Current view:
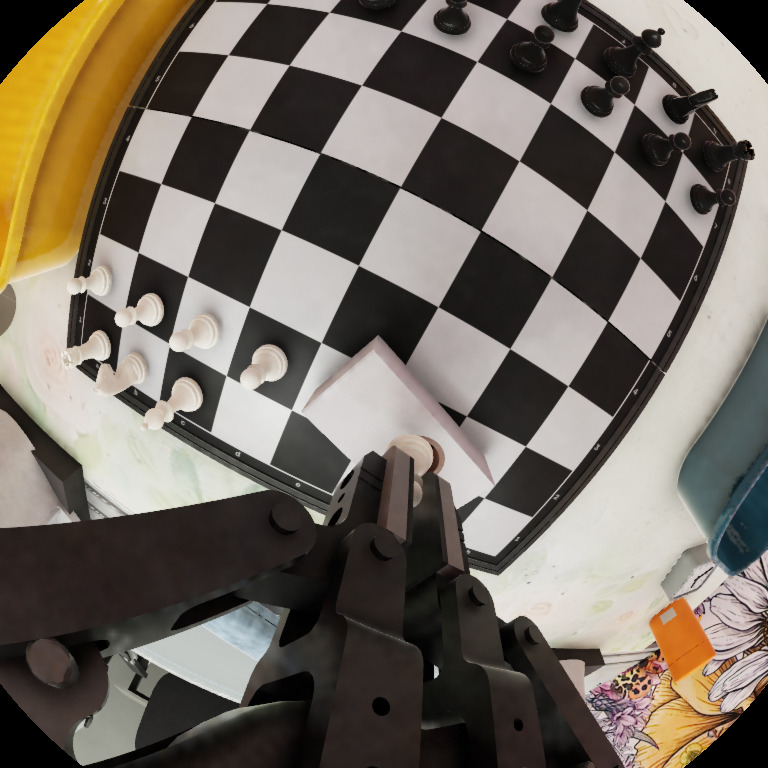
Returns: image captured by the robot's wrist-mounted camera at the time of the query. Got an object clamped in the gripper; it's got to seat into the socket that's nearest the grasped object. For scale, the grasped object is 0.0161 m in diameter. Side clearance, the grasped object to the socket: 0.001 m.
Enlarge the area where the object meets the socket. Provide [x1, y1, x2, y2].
[330, 360, 500, 530]
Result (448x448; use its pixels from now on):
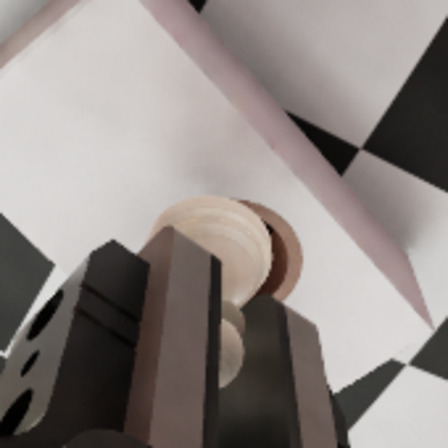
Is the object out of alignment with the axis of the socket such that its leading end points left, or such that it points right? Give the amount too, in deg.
right, 1 degree
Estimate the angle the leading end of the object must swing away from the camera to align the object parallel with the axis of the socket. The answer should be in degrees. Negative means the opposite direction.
0
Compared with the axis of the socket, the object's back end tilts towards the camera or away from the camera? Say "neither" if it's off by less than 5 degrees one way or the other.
neither
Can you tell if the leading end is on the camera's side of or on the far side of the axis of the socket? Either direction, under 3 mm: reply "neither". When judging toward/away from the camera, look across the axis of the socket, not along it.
camera's side
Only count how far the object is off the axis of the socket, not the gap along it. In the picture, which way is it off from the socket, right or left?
left
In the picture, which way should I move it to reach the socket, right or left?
right
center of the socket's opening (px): (227, 264)
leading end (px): (208, 247)
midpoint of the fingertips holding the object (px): (185, 360)
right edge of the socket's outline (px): (288, 261)
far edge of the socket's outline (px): (229, 312)
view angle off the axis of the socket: 34 degrees
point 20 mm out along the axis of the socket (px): (231, 349)
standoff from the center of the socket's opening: 13.6 mm
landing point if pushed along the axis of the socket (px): (207, 195)
